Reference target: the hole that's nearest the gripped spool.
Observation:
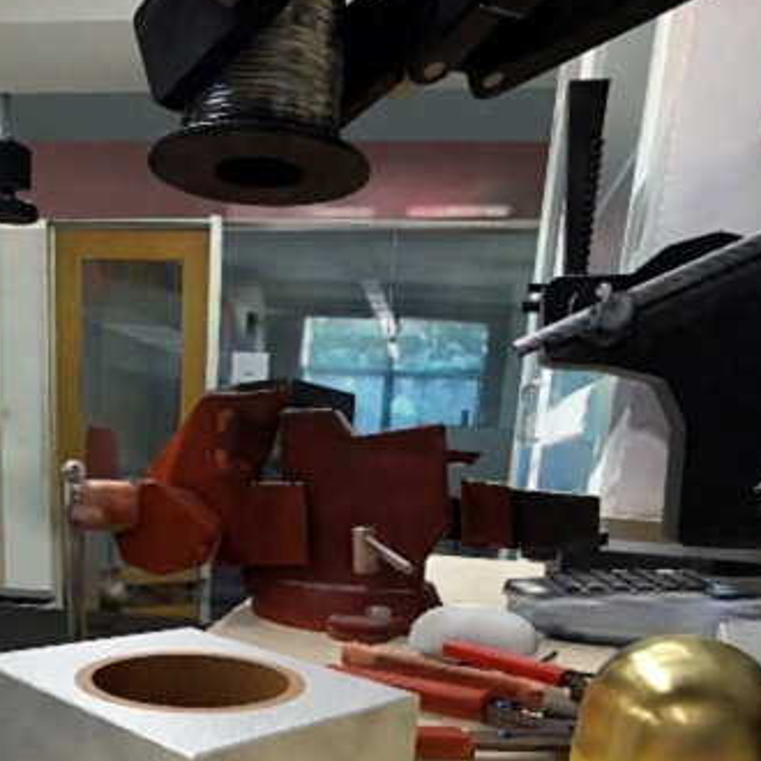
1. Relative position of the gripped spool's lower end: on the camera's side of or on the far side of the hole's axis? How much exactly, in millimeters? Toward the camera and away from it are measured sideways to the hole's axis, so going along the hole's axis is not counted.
Hard to tell from this view: somewhere between 12.0 mm to the camera's side and 1.0 mm to the camera's side. A closer look or another angle would help.
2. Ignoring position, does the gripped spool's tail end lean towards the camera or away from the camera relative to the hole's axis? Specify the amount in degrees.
2 deg away
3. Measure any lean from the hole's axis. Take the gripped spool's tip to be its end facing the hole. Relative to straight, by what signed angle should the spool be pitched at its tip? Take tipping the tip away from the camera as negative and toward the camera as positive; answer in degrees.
-2°
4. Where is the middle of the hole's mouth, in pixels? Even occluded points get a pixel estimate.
[191, 678]
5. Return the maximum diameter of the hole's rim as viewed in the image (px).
200
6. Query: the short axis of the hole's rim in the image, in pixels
54
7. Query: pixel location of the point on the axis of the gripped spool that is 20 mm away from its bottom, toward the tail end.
[262, 82]
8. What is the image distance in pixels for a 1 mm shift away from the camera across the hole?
0.9
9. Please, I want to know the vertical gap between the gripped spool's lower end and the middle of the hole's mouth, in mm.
132.2
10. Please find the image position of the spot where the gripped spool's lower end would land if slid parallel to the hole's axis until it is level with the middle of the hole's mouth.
[235, 684]
